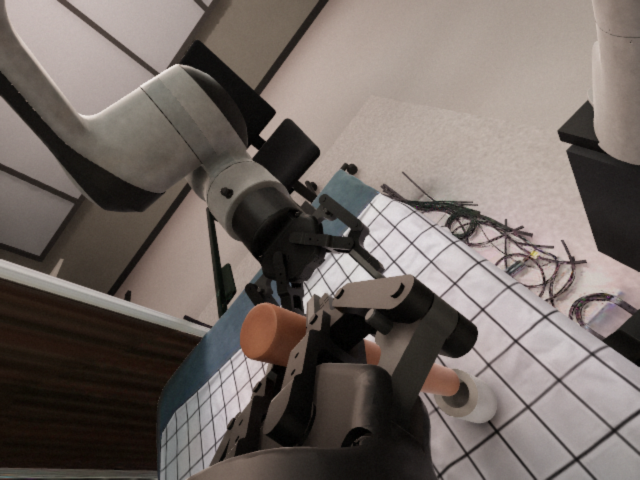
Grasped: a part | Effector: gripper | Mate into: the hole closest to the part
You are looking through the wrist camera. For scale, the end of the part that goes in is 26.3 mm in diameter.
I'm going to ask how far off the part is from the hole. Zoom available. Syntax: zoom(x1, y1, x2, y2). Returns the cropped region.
zoom(380, 340, 480, 440)
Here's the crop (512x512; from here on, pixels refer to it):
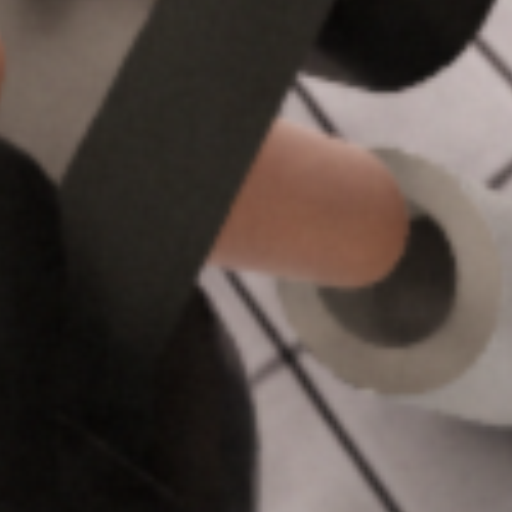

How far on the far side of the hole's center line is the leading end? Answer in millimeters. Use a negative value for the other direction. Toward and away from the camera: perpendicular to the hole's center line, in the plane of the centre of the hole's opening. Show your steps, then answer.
Leading end at [340, 213], hole at [382, 267]
Gap along the axis ≈ 2.8 mm
Pushed straight in, it lands at [346, 215]
Its miss has a component of 46.5 px to the far side
Scale that way ≈ 5.48 px/mm
Offset = 46.5 / 5.48 = 8.5 mm
So: 8.5

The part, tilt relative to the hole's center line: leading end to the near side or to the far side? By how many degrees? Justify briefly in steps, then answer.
If it were straight, the part would be seen about 24° from end-on
It's seen about 19° from end-on
Its tail end leans 24 - 19 = 5° to the near side, so its leading end points to the far side
So: far side, 5°

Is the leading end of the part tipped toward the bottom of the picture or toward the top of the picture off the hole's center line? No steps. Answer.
up

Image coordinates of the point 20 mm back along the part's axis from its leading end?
[302, 202]

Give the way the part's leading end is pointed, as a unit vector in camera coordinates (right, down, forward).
[0.62, 0.40, 0.68]

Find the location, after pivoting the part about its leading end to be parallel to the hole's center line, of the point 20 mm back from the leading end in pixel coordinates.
[294, 194]

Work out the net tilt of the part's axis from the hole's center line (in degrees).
5°
